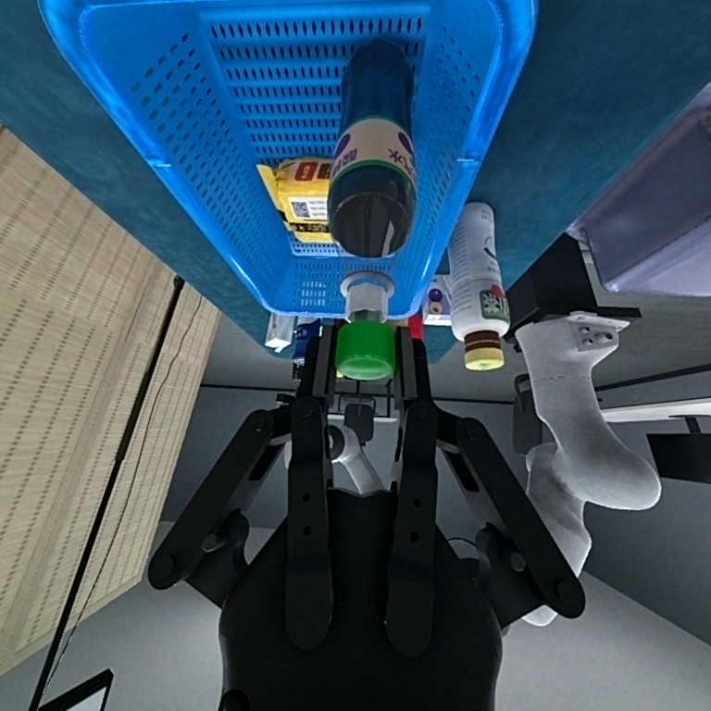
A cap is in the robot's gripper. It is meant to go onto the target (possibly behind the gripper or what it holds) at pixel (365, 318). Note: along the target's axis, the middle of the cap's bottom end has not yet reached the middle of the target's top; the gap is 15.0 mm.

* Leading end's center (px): (366, 337)
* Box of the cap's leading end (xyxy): [337, 320, 394, 350]
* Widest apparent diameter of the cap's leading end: 57 px
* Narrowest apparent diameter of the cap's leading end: 30 px
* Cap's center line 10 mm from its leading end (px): (365, 353)
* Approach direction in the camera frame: [0.06, -0.95, 0.32]
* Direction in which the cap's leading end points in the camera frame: [0.05, -0.88, 0.47]
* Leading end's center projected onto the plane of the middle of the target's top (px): (367, 312)
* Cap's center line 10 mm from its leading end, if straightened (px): (365, 354)

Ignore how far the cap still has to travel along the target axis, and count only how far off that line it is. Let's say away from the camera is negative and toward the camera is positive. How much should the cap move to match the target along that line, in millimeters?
-8 mm

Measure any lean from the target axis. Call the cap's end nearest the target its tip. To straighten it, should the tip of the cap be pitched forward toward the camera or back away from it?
The tip should be pitched forward toward the camera.
